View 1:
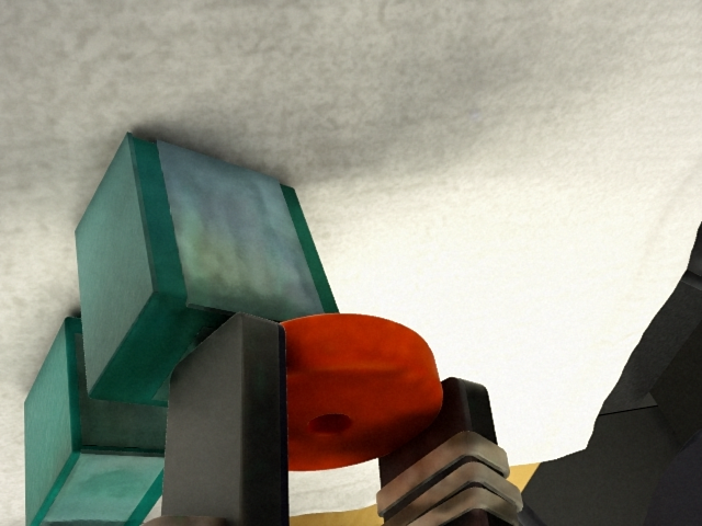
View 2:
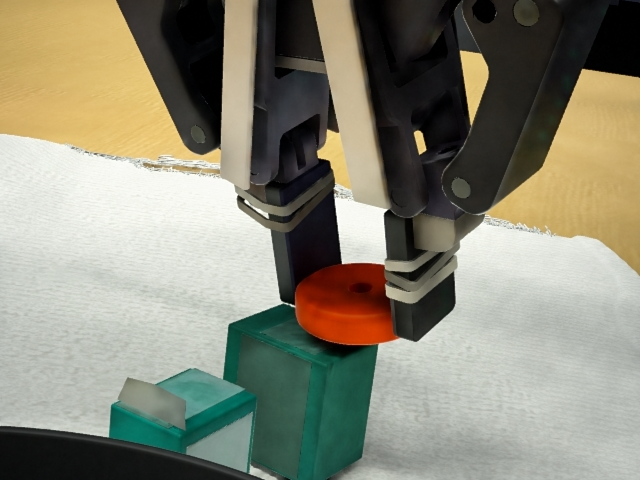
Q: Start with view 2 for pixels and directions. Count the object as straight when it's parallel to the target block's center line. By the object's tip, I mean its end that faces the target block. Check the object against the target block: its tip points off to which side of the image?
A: Right
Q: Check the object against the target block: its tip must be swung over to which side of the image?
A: Left
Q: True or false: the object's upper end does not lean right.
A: true
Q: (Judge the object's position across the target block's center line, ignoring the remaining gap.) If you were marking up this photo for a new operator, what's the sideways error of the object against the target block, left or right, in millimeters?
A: Right, 15.1 mm
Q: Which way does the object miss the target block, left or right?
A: right
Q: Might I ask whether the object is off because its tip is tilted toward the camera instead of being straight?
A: No
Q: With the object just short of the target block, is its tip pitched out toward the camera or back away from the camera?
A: Back away from the camera
